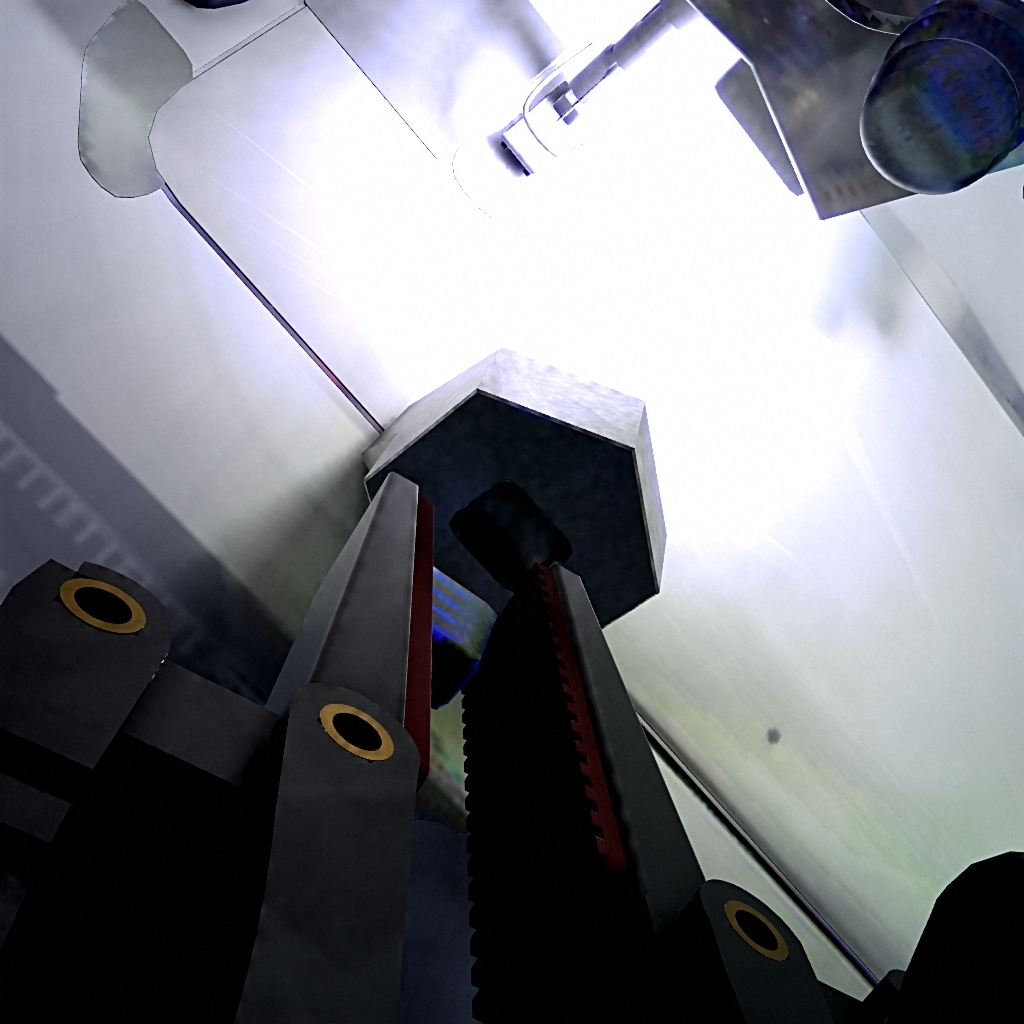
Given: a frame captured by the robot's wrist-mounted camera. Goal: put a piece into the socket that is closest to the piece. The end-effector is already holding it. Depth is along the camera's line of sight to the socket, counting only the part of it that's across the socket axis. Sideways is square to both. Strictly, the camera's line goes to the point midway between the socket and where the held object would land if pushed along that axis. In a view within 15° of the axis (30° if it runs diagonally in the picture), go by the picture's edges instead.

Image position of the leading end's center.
(436, 607)
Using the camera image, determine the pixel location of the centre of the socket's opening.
(510, 537)
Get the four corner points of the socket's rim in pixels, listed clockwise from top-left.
(441, 522), (507, 473), (580, 553), (512, 598)
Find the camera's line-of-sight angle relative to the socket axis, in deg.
30 deg
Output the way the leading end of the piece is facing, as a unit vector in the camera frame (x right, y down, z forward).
[0.20, -0.46, 0.86]
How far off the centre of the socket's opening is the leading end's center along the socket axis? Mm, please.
44.1 mm
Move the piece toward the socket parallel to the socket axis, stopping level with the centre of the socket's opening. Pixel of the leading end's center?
(493, 484)
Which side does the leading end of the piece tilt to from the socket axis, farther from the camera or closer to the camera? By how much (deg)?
closer, 1 deg
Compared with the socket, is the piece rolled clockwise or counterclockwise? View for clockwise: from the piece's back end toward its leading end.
counterclockwise
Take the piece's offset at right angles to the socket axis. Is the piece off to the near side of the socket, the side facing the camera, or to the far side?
near
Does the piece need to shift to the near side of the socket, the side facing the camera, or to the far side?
far
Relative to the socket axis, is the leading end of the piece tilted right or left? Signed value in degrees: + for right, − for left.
0
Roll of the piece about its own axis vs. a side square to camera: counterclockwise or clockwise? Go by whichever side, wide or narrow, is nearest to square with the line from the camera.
clockwise
